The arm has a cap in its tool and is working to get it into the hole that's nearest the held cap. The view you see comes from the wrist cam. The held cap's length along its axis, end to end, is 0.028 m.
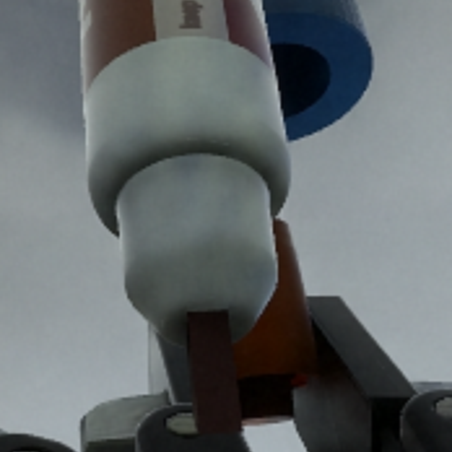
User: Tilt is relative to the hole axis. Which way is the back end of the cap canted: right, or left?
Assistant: It's canted left.

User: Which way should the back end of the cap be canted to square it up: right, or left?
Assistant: It should be canted right.

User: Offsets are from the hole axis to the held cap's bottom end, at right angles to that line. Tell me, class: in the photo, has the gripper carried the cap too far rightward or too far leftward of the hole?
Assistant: It has carried it too far leftward.

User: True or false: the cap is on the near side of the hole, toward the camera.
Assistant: False

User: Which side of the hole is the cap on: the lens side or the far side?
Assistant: the far side

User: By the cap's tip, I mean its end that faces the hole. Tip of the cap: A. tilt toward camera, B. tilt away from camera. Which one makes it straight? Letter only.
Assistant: B
